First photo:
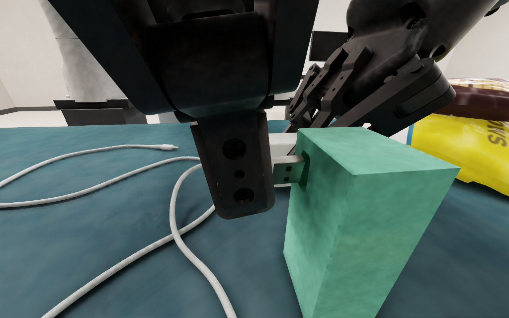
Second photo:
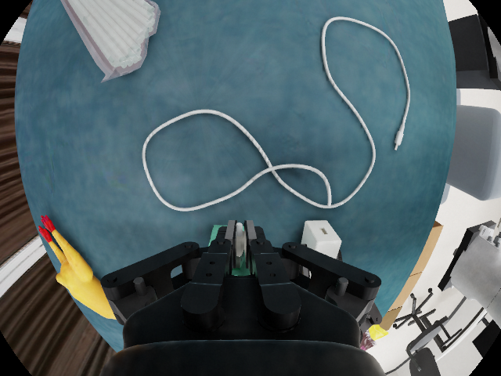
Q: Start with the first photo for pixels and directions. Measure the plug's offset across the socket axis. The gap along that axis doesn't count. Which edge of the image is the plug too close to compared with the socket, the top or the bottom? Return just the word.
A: top

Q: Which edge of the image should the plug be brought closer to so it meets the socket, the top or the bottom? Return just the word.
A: bottom

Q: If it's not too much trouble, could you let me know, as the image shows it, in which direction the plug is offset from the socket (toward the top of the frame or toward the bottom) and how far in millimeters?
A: Toward the top of the frame, 1.1 mm

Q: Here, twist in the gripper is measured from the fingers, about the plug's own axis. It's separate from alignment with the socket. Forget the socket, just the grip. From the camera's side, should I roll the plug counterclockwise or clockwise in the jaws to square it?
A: counterclockwise

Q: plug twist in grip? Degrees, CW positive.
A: +16°

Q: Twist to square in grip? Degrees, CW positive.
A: -16°

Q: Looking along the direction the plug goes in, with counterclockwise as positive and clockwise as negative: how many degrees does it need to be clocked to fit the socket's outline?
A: 15°

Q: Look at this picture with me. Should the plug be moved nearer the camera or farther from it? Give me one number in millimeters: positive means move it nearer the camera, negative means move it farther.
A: +2.6 mm
